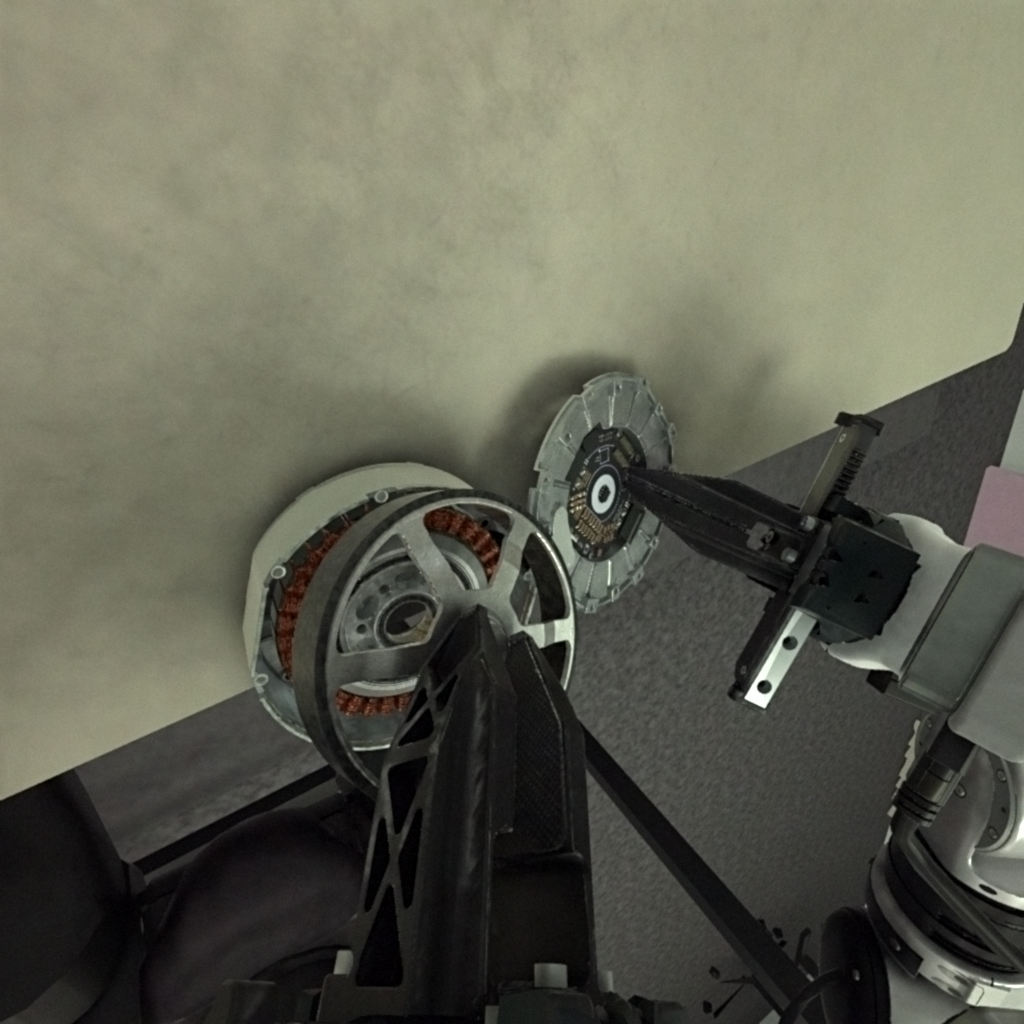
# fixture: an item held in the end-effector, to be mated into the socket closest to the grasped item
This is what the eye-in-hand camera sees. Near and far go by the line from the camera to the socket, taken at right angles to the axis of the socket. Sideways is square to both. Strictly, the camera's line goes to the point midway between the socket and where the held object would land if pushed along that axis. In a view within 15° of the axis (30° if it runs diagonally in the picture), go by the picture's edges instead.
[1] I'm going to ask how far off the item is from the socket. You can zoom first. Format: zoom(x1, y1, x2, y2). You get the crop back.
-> zoom(350, 550, 490, 690)
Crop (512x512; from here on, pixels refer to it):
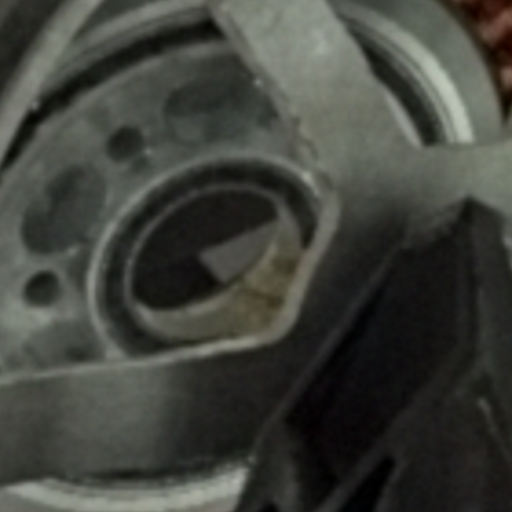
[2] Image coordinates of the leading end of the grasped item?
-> x=261, y=305
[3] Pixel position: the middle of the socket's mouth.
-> x=215, y=265
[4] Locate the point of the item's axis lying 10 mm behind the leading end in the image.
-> x=327, y=321
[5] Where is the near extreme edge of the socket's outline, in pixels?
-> x=177, y=208
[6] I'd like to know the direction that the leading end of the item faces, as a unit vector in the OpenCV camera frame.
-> [-0.65, 0.04, 0.76]
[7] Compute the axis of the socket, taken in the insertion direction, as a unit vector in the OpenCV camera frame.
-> [-0.49, -0.35, 0.80]
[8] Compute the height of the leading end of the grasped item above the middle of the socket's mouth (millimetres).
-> 11 mm
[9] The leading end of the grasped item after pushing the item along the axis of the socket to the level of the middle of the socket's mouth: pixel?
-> x=217, y=239
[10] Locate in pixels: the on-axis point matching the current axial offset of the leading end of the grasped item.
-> x=258, y=332
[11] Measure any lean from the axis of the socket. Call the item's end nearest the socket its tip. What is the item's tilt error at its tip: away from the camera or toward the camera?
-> The tip is off by 14° away from the camera.
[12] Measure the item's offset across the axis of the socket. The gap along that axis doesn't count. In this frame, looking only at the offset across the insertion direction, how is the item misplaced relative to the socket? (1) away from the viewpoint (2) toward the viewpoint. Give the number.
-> 2
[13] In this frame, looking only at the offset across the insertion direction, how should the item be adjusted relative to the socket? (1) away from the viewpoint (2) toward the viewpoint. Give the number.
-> 1
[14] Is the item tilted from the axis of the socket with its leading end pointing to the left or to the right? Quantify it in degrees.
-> left, 21°
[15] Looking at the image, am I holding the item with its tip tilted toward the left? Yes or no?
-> Yes
